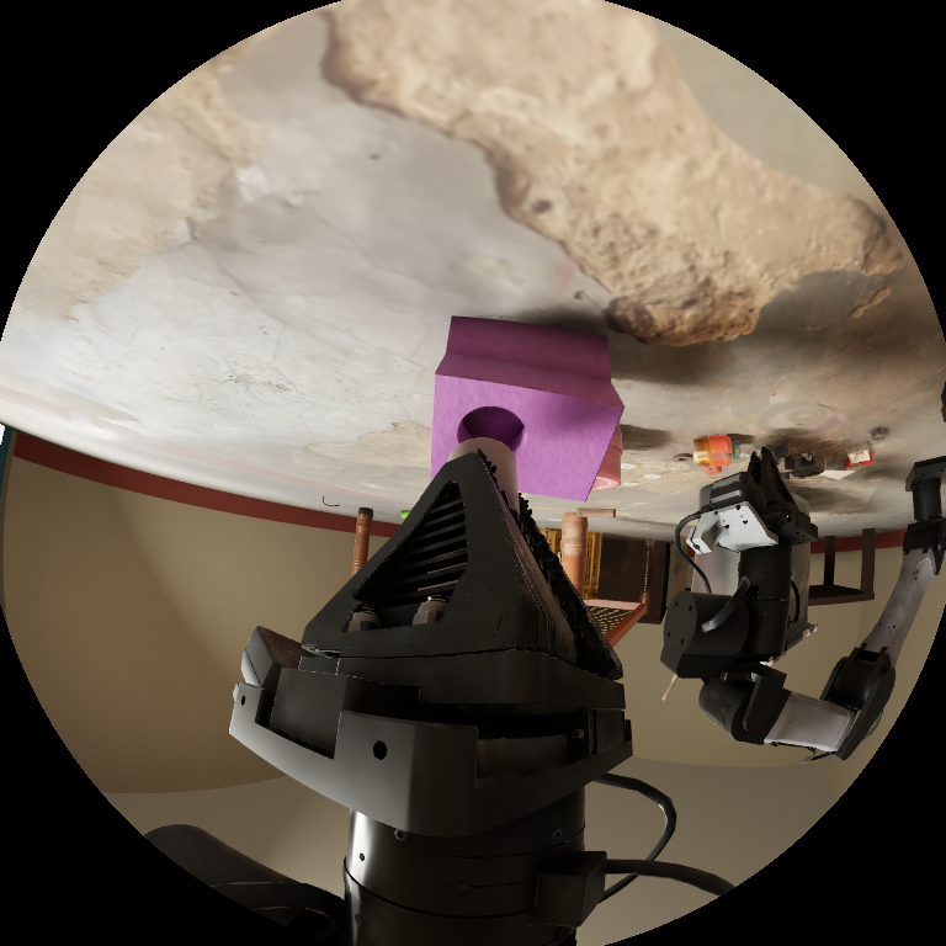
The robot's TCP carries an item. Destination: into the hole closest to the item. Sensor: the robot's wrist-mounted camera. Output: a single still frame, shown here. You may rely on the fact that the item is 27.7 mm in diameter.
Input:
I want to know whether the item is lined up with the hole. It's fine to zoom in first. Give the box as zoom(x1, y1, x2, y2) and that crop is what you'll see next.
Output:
zoom(410, 380, 540, 510)
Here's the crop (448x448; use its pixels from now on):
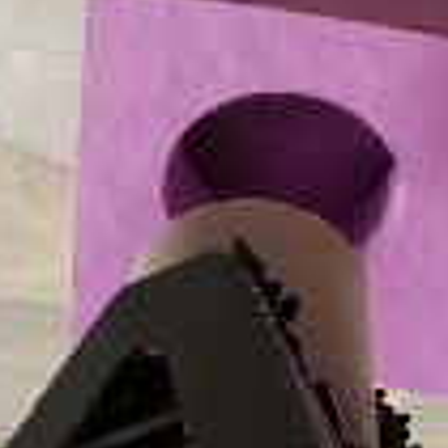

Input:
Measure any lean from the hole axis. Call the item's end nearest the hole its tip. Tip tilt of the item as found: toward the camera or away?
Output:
As found, the tip is tilted 6° toward the camera.

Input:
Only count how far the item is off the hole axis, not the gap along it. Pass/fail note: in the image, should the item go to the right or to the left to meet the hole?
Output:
To the right

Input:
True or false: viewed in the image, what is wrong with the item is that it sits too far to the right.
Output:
False
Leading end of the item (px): (249, 286)
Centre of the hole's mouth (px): (282, 198)
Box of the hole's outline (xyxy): [163, 91, 403, 293]
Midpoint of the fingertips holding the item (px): (254, 348)
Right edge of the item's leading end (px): (365, 295)
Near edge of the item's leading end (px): (261, 196)
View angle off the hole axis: 33 degrees
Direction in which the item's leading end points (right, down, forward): [0.04, -0.71, 0.70]
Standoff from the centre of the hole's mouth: 20.7 mm
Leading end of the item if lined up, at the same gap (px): (271, 292)
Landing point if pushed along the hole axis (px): (262, 192)
